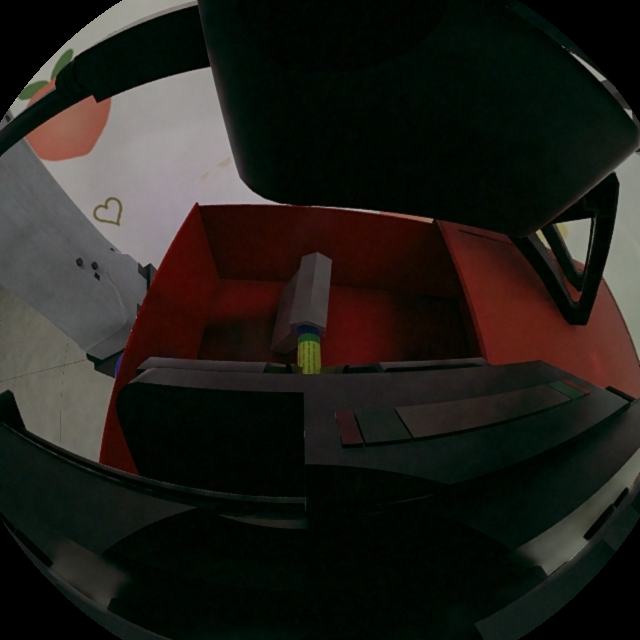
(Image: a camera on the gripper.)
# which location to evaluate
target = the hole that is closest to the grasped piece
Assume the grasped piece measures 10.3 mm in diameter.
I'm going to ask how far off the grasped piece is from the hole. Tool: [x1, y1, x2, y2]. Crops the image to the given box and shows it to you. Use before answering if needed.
[260, 290, 360, 390]
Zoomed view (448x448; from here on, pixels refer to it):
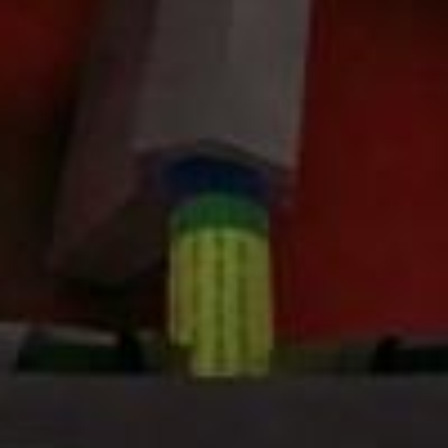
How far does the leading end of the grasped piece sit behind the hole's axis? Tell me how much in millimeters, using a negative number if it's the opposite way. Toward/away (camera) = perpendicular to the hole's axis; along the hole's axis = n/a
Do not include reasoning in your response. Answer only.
2
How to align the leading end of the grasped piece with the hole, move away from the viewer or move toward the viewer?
Toward
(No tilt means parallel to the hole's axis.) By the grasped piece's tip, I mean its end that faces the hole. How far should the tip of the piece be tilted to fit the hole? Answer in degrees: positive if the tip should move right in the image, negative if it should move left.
+6°
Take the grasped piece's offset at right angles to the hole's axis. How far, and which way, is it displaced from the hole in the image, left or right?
1 mm right
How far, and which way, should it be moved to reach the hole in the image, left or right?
1 mm left
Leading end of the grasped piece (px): (219, 208)
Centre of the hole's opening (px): (214, 183)
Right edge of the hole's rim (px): (267, 189)
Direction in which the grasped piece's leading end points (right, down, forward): [-0.03, -0.82, 0.57]
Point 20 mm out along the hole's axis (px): (192, 360)
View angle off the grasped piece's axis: 59°
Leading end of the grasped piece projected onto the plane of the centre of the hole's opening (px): (221, 191)
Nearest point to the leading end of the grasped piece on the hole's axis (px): (211, 201)
